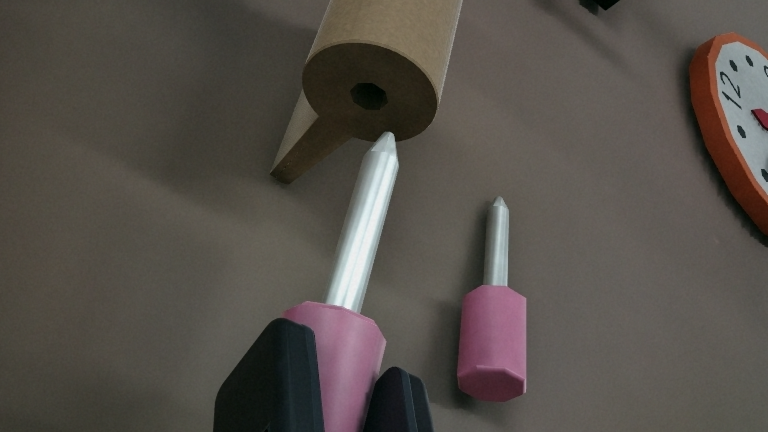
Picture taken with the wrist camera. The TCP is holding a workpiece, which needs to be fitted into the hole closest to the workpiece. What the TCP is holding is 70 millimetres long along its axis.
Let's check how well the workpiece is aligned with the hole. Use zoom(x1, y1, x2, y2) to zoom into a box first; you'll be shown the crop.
zoom(270, 60, 480, 270)
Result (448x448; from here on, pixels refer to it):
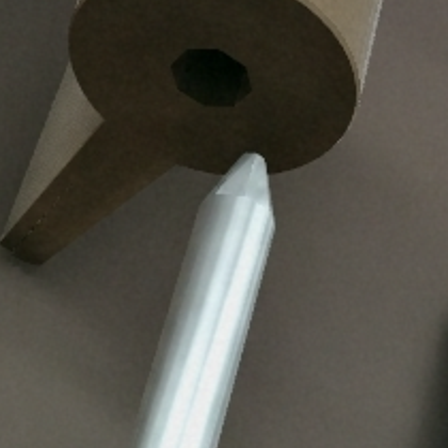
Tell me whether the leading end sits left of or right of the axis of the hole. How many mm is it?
right, 6 mm
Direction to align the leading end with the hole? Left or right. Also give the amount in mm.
left, 6 mm
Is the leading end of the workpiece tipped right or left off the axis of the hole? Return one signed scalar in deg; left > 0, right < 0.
-0.2
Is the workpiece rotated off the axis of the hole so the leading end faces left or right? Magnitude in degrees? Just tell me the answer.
right, 0.2 degrees
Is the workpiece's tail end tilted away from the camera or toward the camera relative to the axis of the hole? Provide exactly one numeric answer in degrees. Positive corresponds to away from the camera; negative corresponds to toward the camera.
5.6
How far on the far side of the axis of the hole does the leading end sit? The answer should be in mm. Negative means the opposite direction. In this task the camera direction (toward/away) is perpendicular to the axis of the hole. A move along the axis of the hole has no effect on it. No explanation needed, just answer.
0
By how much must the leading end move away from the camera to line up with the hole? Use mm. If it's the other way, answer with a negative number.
0
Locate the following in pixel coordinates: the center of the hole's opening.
(211, 78)
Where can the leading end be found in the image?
(253, 158)
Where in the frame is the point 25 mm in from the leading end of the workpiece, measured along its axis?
(191, 379)
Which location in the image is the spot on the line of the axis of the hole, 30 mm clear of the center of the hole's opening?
(137, 316)
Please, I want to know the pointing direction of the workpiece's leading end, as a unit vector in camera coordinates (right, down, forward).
[0.23, -0.86, 0.46]
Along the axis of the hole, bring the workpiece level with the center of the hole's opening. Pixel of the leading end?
(270, 96)
